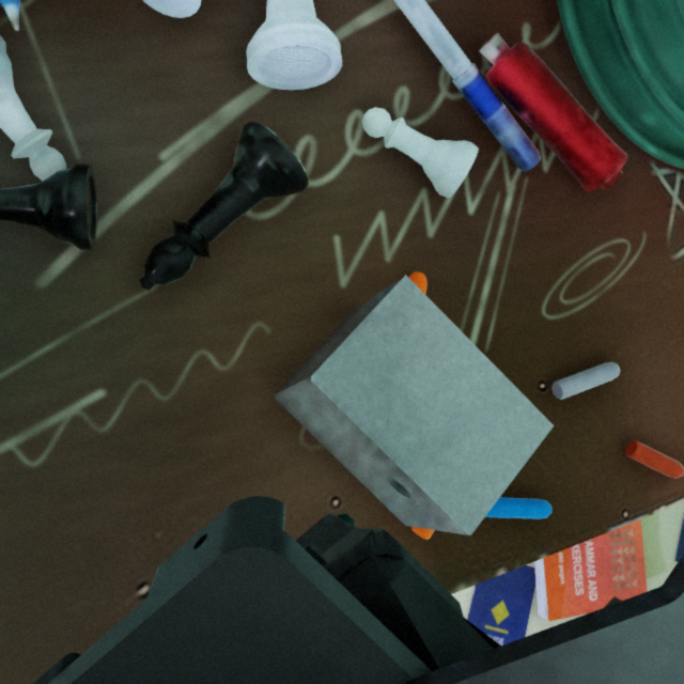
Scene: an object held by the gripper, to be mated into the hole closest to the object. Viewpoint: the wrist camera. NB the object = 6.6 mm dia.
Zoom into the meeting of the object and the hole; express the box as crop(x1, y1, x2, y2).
crop(310, 410, 450, 550)
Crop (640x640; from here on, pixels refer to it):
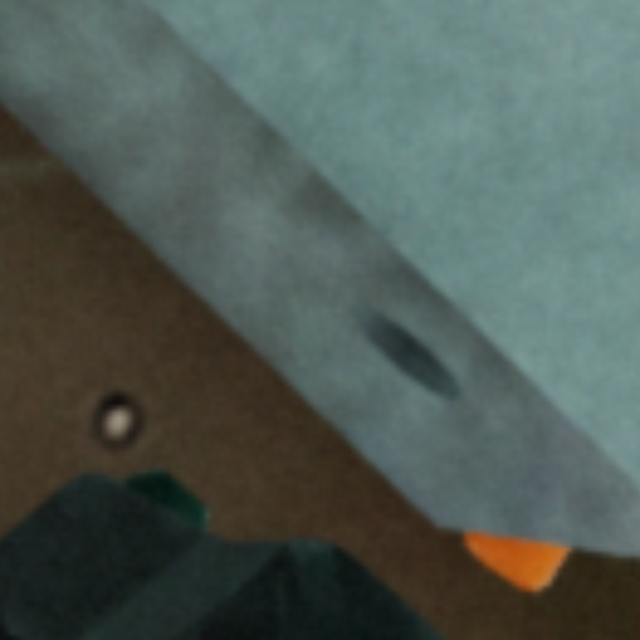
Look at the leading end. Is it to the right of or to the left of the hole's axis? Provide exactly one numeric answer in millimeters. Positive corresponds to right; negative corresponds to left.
-4.8
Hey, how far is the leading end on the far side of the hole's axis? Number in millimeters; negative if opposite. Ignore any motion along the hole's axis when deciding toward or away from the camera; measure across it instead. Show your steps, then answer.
Leading end at [185, 490], hole at [406, 352]
Gap along the axis ≈ 15.7 mm
Pushed straight in, it lands at [355, 286]
Its miss has a component of 17.6 px to the near side
Scale that way ≈ 4.07 px/mm
Offset = 17.6 / 4.07 = 4.3 mm
So: -4.3
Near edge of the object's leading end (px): [187, 486]
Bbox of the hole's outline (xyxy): [350, 304, 462, 401]
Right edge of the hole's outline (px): [461, 400]
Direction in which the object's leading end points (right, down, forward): [0.67, -0.71, 0.23]
